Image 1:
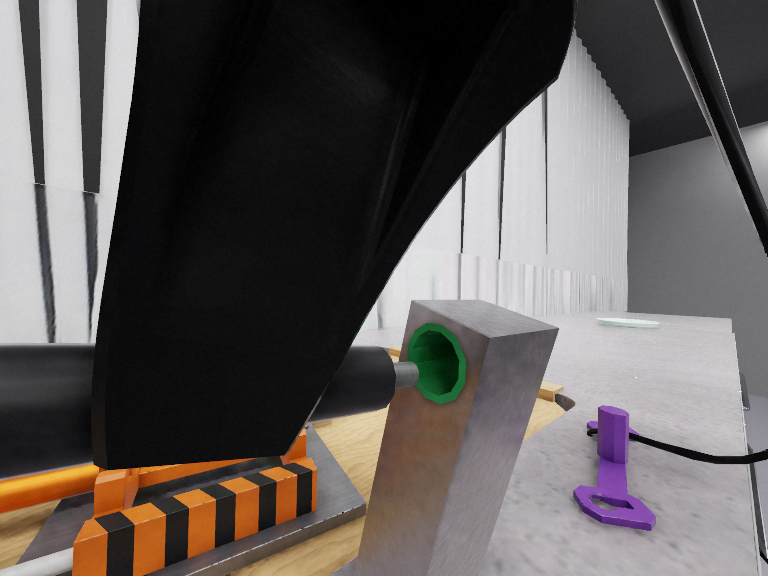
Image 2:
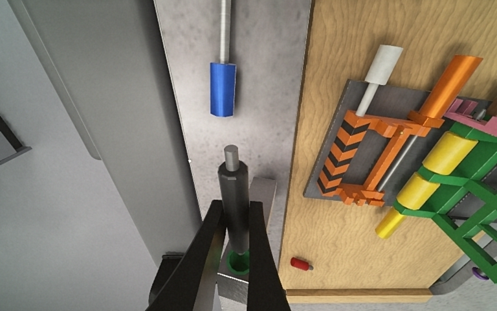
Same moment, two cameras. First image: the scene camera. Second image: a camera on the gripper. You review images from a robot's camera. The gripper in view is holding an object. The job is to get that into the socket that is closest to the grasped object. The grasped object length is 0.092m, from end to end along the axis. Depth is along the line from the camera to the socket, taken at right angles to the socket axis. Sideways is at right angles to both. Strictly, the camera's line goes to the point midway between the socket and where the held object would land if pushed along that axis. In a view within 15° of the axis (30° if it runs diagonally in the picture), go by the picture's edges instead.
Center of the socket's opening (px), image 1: (433, 362)
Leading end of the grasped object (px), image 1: (411, 373)
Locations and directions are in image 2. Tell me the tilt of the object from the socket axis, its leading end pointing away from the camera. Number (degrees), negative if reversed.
6
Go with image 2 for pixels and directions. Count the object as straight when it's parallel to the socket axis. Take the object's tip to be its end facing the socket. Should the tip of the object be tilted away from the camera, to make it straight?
No
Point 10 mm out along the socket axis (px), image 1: (405, 367)
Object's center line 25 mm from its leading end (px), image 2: (239, 232)
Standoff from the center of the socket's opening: 8 mm
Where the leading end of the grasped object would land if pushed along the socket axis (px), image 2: (241, 257)
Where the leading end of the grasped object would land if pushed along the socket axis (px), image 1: (432, 369)
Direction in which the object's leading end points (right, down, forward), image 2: [0.02, 0.79, 0.62]
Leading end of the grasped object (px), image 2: (241, 251)
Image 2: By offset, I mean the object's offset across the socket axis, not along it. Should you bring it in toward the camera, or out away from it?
In toward the camera
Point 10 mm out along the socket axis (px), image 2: (240, 251)
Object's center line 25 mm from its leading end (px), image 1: (323, 381)
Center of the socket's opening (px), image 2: (240, 259)
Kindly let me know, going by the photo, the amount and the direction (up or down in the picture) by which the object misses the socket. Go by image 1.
Down, 2 mm
